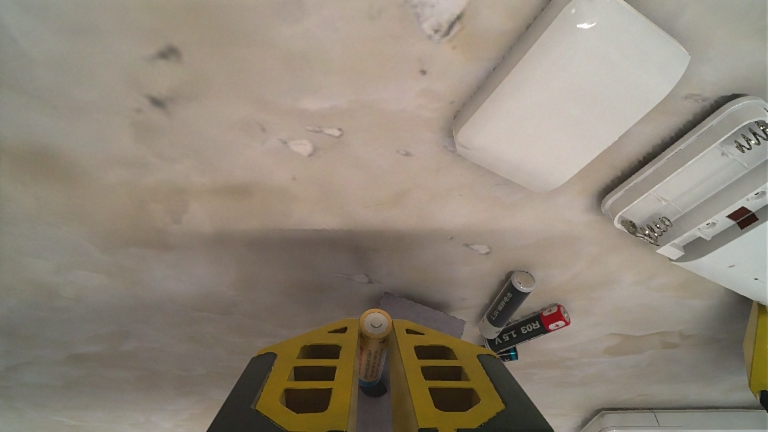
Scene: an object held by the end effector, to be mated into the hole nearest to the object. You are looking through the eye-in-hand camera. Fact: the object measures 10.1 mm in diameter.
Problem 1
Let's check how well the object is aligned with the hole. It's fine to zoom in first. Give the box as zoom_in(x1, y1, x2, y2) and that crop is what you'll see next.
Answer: zoom_in(300, 320, 400, 420)
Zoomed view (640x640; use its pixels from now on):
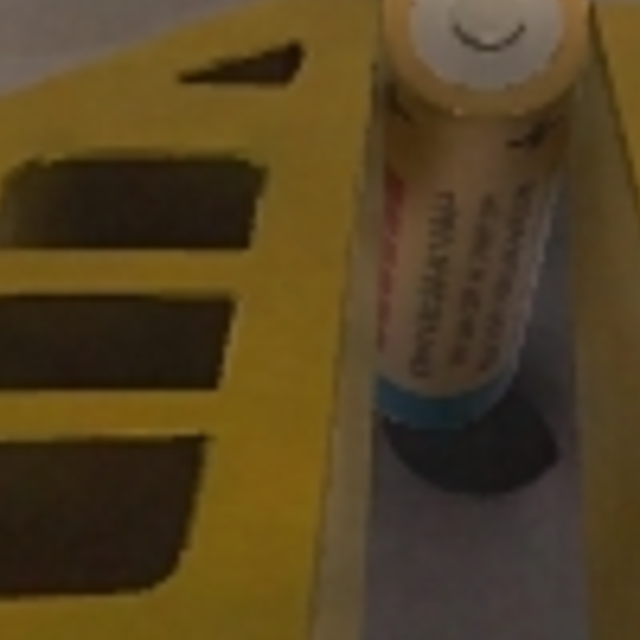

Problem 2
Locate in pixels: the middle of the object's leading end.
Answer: [431, 347]

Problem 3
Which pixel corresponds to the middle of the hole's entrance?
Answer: [478, 394]

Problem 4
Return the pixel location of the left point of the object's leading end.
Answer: [346, 332]

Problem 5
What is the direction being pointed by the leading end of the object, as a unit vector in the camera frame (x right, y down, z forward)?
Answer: [-0.09, 0.63, 0.77]

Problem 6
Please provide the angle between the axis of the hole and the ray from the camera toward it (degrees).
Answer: 23°

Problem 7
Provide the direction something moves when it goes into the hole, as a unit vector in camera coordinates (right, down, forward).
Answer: [-0.09, 0.67, 0.73]

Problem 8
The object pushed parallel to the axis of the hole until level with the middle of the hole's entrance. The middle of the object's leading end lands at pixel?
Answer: [427, 377]

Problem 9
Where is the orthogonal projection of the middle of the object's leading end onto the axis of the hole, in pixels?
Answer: [483, 364]

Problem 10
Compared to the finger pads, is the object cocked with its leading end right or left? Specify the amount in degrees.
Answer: left, 2°

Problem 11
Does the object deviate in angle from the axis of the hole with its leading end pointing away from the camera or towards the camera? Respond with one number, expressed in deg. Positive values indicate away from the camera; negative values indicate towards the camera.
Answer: 3

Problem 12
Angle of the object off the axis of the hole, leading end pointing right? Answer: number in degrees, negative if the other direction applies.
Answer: -1

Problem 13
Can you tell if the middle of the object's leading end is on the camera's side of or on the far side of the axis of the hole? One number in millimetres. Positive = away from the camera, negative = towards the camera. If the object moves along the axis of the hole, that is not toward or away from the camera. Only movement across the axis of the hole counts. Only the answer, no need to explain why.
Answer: 0
